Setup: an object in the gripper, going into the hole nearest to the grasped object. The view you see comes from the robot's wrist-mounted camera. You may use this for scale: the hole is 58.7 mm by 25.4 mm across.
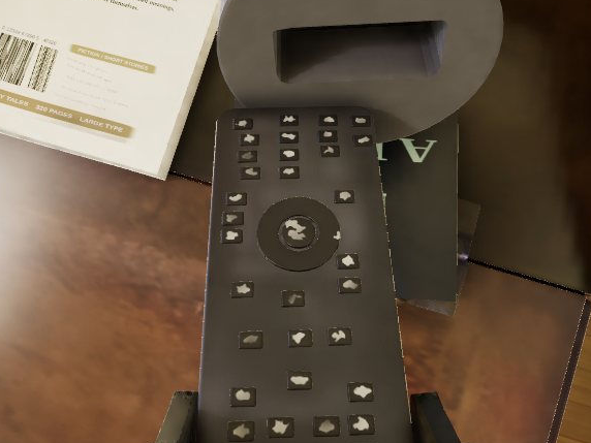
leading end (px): [294, 124]
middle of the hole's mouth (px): [358, 53]
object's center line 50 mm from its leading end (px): [298, 239]
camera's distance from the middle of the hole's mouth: 22.3 cm
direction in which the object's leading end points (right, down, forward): [-0.03, -0.80, 0.60]
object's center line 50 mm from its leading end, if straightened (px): [296, 233]
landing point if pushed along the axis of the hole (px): [294, 122]
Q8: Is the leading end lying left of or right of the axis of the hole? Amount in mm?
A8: left, 25.0 mm
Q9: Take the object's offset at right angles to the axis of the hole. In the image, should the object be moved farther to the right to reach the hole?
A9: Yes
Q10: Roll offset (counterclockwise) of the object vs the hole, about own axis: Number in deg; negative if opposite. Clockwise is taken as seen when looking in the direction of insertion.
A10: -3
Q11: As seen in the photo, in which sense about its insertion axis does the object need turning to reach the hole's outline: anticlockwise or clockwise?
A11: anticlockwise
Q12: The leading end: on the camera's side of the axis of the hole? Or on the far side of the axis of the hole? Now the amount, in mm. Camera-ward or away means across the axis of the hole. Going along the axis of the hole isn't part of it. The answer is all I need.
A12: far side, 32.3 mm
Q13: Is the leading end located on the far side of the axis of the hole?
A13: yes
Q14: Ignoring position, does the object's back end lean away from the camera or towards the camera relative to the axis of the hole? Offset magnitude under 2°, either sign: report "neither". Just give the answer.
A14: away
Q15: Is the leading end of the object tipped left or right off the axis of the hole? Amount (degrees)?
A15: 0°
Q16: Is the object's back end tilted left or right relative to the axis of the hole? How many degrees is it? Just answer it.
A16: 0°
